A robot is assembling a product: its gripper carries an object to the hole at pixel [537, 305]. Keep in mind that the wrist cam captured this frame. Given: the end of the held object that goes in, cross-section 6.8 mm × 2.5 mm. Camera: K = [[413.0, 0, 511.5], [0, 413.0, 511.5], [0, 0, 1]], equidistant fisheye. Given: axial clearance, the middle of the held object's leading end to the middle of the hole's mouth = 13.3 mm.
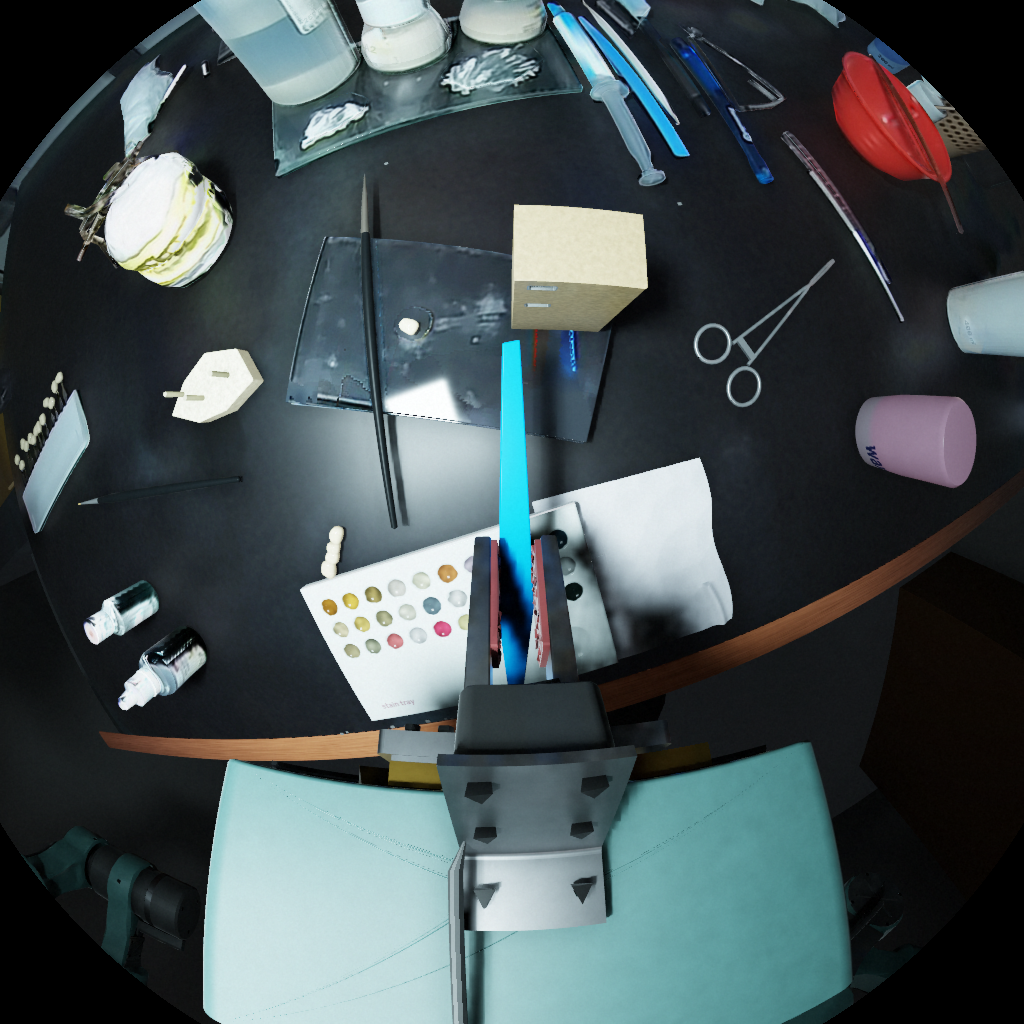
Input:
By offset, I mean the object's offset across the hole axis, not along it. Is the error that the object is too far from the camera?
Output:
No

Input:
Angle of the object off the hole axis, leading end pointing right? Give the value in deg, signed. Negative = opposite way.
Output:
-1

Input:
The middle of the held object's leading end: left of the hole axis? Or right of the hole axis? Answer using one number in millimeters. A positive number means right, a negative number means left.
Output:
-9.0

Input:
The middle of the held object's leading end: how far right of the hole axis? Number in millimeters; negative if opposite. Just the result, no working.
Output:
-9.0

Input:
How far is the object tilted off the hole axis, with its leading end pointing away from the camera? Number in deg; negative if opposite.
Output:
+1
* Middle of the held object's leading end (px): [511, 340]
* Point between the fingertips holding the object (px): [515, 553]
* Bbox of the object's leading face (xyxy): [502, 339, 520, 341]
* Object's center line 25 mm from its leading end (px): [512, 413]
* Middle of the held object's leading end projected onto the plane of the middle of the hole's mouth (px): [511, 303]
